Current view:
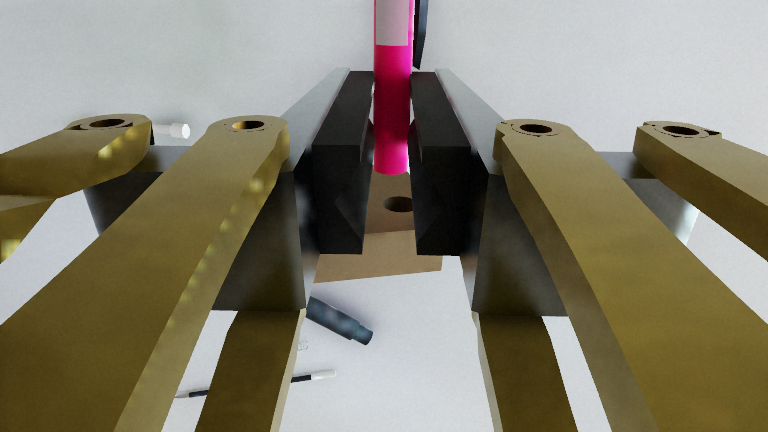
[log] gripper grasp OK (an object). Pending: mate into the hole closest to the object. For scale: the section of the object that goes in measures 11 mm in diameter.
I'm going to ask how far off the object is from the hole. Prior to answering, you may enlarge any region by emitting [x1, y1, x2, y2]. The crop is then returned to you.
[250, 20, 540, 310]
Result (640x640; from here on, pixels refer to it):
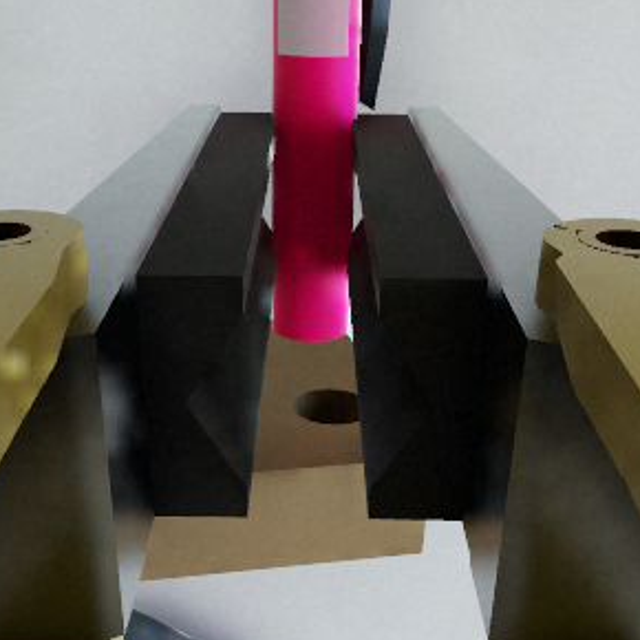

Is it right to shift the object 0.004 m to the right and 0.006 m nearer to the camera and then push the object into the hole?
No. That move goes the wrong way. Move the object 0.004 m to the right and 0.006 m further from the camera. Then guide it straight in.

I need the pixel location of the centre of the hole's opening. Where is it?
(332,406)

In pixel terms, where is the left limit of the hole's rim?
(292,404)

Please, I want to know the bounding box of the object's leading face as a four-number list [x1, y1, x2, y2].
[272, 314, 348, 341]

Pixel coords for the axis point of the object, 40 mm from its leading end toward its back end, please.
(316,26)

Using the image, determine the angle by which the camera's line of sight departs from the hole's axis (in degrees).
64°

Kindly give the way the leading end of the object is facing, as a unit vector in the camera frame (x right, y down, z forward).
[-0.01, 0.89, 0.46]

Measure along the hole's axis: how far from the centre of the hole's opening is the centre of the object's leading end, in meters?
0.016 m

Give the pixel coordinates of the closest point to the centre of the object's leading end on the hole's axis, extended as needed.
(336,313)

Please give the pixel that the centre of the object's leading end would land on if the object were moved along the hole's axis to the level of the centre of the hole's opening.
(307,423)

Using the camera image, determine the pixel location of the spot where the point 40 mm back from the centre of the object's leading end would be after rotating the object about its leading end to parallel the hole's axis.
(320,26)
